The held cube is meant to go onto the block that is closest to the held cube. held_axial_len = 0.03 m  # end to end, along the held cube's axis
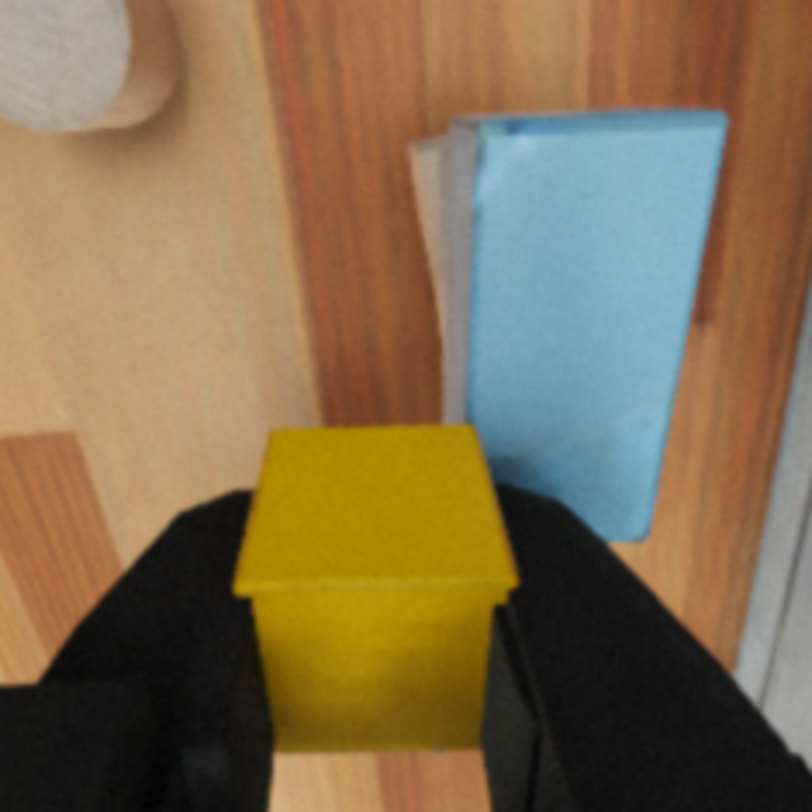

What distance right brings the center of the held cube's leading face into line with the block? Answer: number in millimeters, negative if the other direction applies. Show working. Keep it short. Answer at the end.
Leading end at [373, 506], block at [576, 366]
Gap along the axis ≈ 3.4 mm
Pushed straight on, it lands at [373, 494]
Its miss has a component of 232.3 px left
Scale that way ≈ 7.12 px/mm
Offset = 232.3 / 7.12 = 32.6 mm
Answer: +32.6
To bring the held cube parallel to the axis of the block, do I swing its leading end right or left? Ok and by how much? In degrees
1° left
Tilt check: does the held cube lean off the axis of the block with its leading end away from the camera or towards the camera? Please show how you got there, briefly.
If it were straight, the held cube would be seen about 33° from end-on
It's seen about 38° from end-on
Its tail end leans 38 - 33 = 5° away from the camera, so its leading end points towards the camera
Answer: towards
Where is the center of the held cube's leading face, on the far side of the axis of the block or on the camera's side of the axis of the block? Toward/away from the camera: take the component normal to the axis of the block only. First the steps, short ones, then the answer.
Leading end at [373, 506], block at [576, 366]
Gap along the axis ≈ 3.4 mm
Pushed straight on, it lands at [373, 494]
Its miss has a component of 61.7 px away from the camera
Scale that way ≈ 6.22 px/mm
Offset = 61.7 / 6.22 = 9.9 mm
Answer: far side
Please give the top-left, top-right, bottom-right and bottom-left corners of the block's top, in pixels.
[476, 121], [737, 111], [650, 546], [460, 551]
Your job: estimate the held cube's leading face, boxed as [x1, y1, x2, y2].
[266, 420, 476, 579]
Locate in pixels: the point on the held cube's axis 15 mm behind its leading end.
[375, 580]
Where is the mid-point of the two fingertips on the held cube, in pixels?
[375, 560]
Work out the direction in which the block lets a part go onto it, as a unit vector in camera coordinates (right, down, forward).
[0.00, -0.45, 0.89]
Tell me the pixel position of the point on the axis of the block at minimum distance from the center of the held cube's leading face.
[584, 375]
